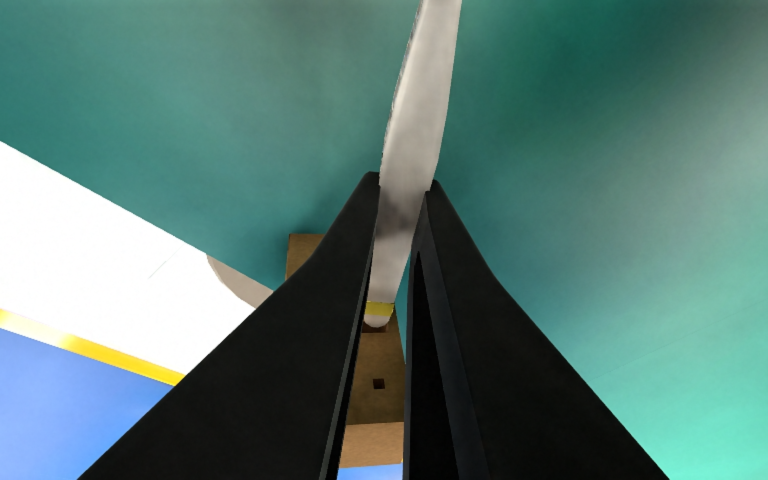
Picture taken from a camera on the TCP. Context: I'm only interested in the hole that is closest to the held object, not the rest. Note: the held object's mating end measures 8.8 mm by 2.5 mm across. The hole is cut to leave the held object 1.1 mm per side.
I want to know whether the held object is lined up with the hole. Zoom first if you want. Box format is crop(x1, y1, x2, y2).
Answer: crop(300, 230, 410, 340)
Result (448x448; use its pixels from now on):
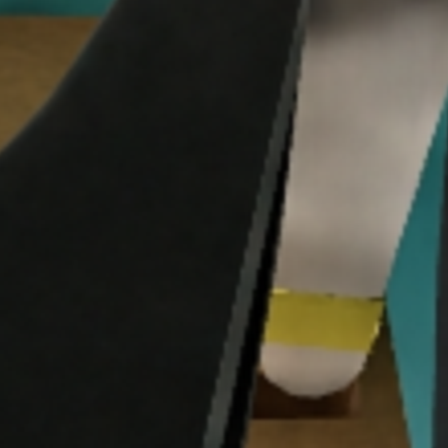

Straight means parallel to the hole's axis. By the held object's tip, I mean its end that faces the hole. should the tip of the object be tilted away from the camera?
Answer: no

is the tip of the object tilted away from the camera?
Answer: yes

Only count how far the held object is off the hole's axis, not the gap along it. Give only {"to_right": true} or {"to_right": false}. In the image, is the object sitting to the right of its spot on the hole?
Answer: {"to_right": true}

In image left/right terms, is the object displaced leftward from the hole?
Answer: No

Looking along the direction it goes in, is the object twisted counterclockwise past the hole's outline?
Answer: No.

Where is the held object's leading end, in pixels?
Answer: (306, 384)

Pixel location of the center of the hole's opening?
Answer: (294, 395)

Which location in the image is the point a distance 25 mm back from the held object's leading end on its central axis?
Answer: (331, 243)

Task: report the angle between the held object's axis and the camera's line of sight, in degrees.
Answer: 23

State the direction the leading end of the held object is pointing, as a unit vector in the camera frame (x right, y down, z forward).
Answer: [-0.09, 0.56, 0.82]

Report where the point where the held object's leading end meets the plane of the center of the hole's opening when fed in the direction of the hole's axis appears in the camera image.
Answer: (304, 395)

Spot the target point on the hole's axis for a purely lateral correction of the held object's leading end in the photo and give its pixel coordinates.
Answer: (296, 383)

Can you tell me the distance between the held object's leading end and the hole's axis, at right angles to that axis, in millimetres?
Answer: 0.8
